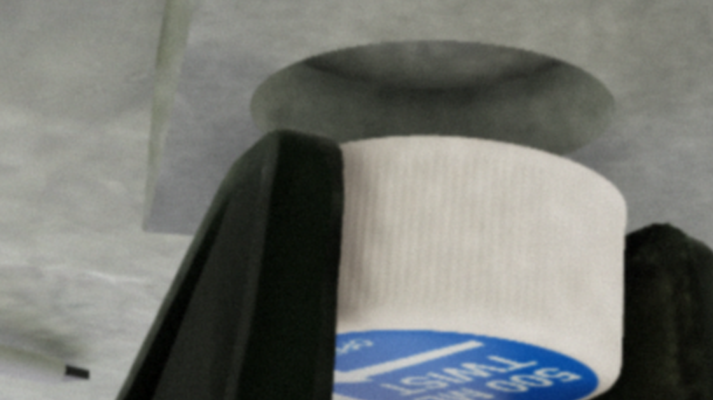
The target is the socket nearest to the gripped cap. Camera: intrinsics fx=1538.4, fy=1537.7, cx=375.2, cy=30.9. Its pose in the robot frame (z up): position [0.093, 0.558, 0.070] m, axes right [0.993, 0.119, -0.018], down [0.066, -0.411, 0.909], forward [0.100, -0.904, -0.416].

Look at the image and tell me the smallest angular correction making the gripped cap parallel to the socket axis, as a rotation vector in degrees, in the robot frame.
[2, 4, 0]
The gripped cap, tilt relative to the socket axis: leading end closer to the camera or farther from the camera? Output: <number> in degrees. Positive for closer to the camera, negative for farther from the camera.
-2
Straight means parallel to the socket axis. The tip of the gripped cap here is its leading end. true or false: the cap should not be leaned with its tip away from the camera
true
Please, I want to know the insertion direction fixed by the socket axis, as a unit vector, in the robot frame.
[0.00, 0.00, -1.00]
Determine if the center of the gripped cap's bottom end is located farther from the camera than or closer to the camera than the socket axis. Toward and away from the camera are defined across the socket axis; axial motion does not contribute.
farther
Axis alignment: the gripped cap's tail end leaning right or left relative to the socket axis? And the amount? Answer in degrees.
3 degrees left
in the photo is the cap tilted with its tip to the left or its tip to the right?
right
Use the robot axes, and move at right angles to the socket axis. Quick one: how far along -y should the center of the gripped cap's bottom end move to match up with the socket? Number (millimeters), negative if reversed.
-2.5
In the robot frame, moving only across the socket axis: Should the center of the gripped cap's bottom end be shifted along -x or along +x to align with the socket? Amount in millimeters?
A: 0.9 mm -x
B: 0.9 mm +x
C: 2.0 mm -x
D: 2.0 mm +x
C
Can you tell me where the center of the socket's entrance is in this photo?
(432, 115)
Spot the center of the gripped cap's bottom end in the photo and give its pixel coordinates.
(450, 203)
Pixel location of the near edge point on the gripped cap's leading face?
(451, 135)
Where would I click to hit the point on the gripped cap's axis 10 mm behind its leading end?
(443, 316)
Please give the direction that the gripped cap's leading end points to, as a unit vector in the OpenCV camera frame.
[0.08, -0.89, 0.45]
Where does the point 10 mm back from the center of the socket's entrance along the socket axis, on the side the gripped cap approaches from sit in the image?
(431, 226)
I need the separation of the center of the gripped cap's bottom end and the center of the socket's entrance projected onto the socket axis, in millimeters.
7.0
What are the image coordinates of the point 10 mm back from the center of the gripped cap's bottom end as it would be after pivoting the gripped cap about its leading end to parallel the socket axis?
(450, 318)
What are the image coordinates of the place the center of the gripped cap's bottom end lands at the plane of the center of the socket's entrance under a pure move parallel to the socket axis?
(449, 126)
